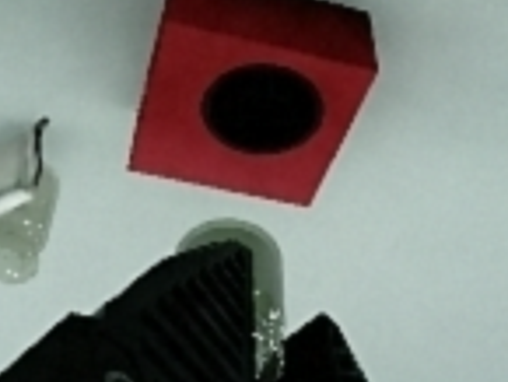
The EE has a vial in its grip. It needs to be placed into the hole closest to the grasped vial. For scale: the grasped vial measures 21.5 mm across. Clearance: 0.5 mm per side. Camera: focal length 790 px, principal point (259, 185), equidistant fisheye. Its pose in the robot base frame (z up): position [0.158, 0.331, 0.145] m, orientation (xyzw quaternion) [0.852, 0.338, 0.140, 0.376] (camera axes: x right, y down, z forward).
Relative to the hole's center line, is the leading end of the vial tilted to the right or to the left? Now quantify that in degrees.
Left, 1°

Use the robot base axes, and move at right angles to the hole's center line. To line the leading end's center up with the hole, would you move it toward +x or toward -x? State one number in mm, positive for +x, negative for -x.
-4.6

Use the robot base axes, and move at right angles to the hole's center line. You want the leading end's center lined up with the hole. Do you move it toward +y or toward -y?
+y

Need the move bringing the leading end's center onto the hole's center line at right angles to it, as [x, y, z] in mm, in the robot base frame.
[-4.6, 14.2, 0.0]

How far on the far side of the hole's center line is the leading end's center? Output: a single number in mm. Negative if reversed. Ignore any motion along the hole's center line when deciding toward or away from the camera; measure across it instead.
+13.8

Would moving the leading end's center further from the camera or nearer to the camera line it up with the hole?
Nearer

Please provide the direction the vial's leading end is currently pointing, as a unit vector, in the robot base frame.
[0.15, -0.19, -0.97]

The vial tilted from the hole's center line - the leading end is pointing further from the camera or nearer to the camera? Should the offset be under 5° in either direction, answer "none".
Further

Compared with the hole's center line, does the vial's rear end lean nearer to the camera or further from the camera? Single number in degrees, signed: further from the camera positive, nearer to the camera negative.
-14

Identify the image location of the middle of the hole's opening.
(262, 111)

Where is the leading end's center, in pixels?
(228, 260)

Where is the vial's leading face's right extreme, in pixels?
(282, 262)

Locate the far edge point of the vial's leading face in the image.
(227, 301)

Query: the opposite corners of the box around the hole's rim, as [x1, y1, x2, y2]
[209, 70, 316, 149]

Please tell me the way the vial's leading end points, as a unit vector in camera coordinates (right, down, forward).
[-0.01, -0.55, 0.84]

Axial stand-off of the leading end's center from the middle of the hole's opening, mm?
28.9 mm

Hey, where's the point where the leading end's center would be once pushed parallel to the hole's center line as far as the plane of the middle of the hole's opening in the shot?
(233, 156)
